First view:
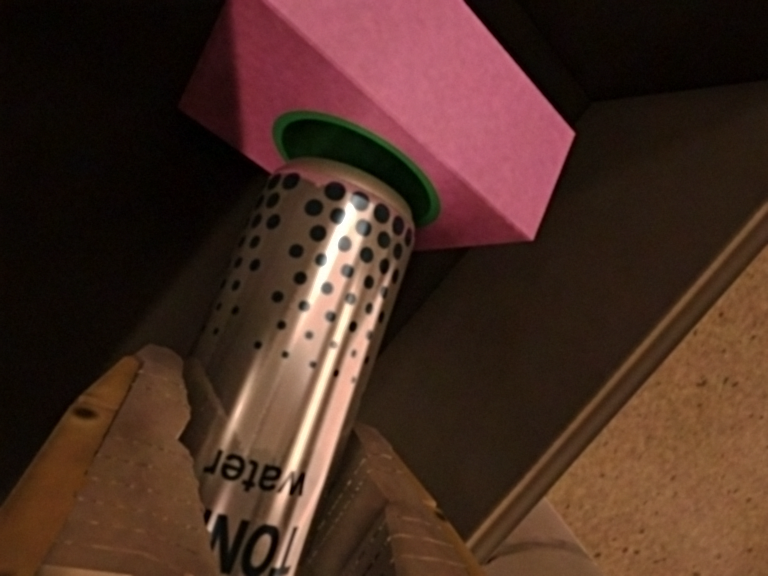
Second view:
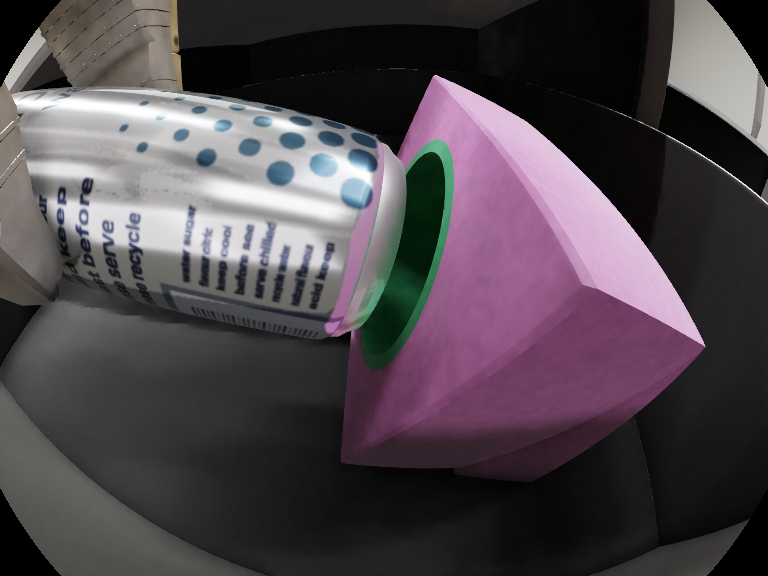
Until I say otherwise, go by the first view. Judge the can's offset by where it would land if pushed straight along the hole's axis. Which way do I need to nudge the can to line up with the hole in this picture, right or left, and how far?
Left, 0.6 mm

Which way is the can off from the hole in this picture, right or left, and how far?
Right, 0.6 mm

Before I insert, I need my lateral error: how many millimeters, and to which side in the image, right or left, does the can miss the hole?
0.6 mm, right

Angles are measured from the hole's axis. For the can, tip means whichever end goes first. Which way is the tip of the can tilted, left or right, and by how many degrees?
Left, 6 degrees

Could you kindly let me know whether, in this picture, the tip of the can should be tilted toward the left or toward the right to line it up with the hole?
The tip should be tilted toward the right.
